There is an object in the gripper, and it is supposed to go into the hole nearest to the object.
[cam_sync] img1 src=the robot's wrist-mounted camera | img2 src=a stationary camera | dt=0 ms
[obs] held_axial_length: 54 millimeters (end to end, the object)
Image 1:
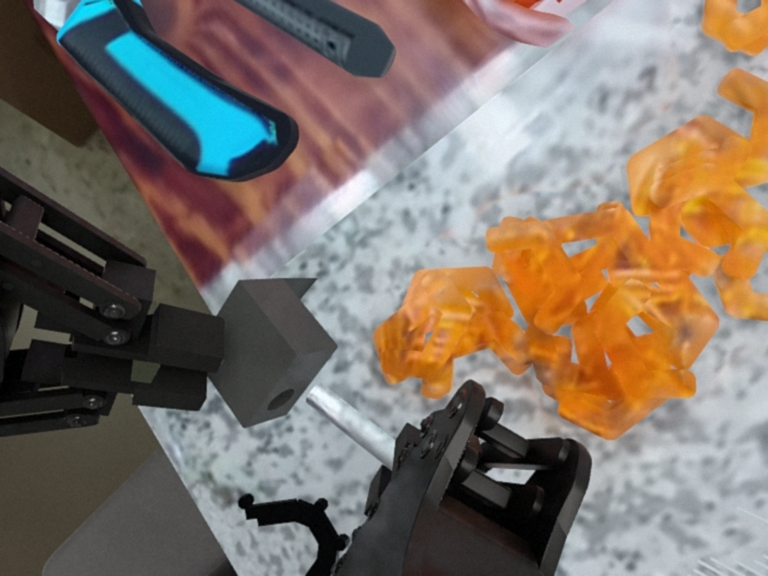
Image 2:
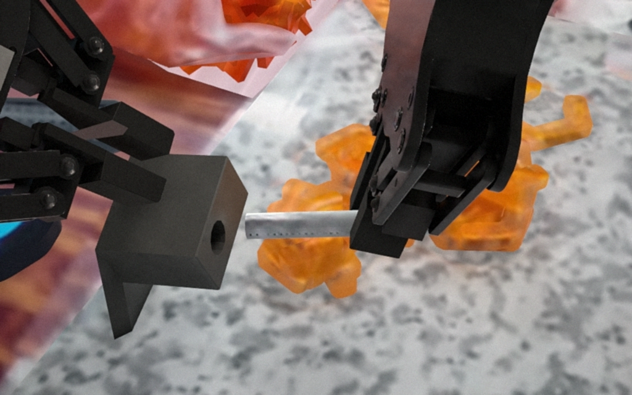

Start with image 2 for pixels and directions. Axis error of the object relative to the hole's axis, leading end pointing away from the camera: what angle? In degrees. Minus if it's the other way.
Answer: -12.2
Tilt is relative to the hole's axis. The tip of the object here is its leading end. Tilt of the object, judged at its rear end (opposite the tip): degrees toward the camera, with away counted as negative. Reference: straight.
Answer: -12.2°
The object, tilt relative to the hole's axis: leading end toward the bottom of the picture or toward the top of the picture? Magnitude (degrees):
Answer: 4.9° down
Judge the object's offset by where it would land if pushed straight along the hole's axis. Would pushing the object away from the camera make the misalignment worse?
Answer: Yes
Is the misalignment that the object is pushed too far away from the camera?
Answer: Yes
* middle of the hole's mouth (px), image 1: [280, 399]
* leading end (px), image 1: [314, 392]
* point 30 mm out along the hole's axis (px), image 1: [336, 474]
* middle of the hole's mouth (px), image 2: [218, 237]
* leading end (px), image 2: [247, 226]
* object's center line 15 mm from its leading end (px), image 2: [296, 225]
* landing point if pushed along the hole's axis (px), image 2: [231, 225]
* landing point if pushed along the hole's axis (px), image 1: [304, 380]
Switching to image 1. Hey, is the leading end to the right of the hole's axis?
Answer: yes
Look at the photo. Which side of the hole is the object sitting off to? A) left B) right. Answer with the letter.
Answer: B
